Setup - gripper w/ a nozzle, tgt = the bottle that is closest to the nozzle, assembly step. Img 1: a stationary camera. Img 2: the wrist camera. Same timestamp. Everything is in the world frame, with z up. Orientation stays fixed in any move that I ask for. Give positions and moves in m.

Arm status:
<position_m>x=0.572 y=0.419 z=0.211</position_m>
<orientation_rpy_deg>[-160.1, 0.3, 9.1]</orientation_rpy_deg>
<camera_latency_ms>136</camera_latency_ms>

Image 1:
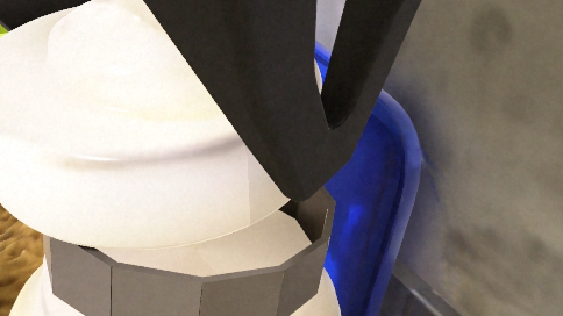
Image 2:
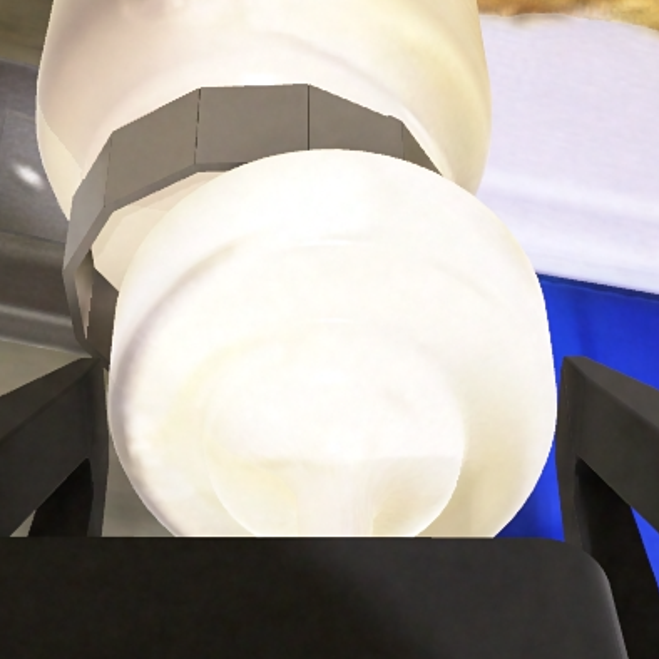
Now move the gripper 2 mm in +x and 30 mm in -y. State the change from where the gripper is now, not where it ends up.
x=0.002 y=-0.030 z=0.000
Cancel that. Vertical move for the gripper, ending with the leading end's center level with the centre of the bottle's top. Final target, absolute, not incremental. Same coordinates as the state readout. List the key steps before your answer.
Now at x=0.572 y=0.419 z=0.211
Move by x=0.000 y=0.000 z=-0.006
x: 0.572 + 0.000 = 0.572
y: 0.419 + 0.000 = 0.419
z: 0.211 - 0.006 = 0.205
Answer: x=0.572 y=0.419 z=0.205
